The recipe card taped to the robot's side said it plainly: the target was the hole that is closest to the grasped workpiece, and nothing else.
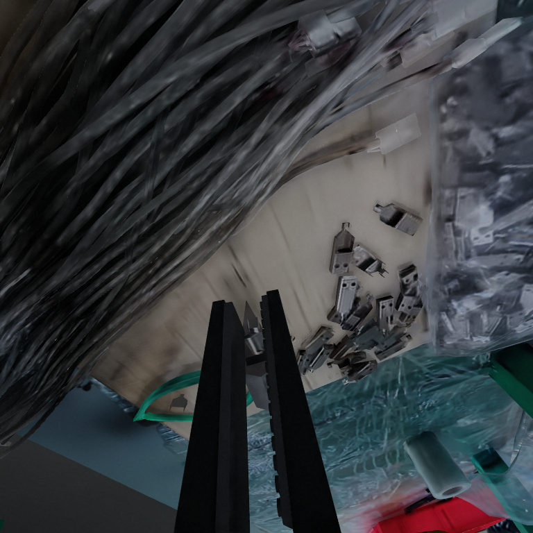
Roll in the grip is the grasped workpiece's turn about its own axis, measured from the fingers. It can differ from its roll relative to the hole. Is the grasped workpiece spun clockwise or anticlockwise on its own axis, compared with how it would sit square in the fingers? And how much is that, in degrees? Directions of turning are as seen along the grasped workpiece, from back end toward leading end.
1 deg anticlockwise
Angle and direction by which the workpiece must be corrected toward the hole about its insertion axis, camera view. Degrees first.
6° counterclockwise
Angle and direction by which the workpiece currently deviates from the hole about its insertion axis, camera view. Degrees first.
6° clockwise
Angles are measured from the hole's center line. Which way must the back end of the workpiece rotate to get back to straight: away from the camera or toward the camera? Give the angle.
Away from the camera, 20°
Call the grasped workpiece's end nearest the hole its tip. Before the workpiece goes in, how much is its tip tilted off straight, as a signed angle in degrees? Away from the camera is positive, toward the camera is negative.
+20°
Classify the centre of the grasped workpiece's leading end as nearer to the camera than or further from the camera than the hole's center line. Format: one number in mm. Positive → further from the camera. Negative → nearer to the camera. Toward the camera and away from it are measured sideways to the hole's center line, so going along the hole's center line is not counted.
-4.8
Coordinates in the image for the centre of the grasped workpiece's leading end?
[265, 348]
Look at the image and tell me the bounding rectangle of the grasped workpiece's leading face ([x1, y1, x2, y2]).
[252, 341, 277, 355]
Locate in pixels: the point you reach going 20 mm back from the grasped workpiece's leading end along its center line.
[258, 335]
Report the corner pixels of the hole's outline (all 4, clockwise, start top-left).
[245, 358], [268, 351], [269, 359], [246, 366]
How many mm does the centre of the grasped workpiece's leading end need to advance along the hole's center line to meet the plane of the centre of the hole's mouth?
11.7 mm
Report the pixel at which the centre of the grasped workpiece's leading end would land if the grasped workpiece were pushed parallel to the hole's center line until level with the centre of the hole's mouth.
[269, 362]
